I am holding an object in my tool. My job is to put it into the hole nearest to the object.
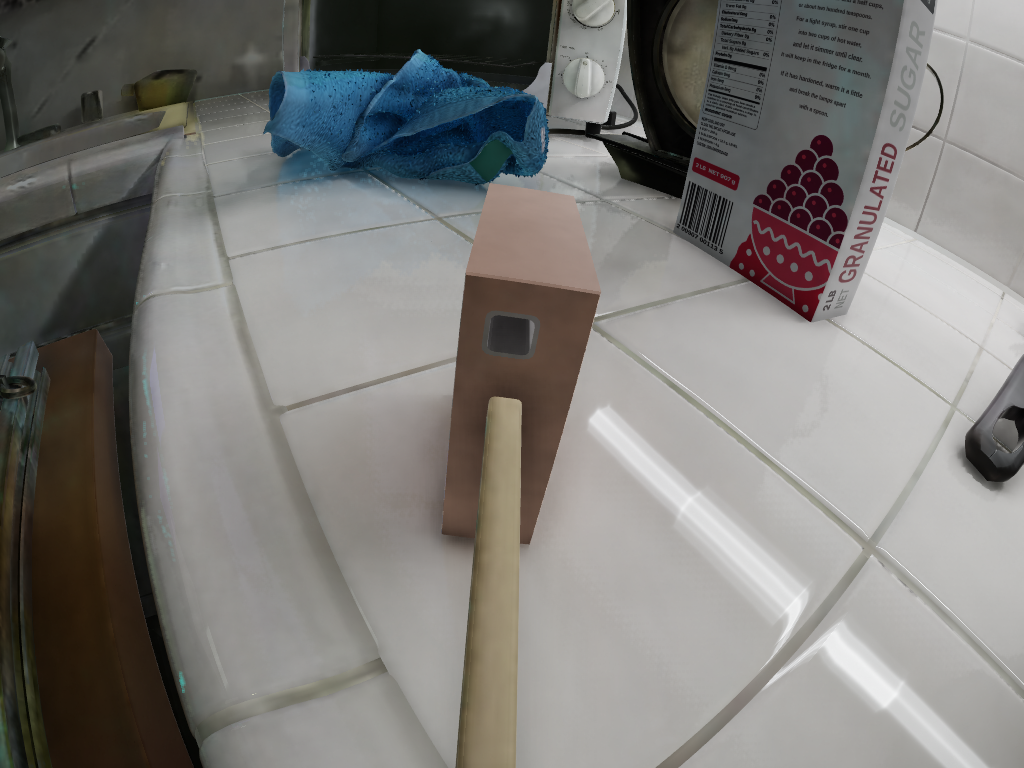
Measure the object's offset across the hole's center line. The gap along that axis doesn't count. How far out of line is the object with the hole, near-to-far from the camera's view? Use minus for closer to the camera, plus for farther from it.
+2.9 mm
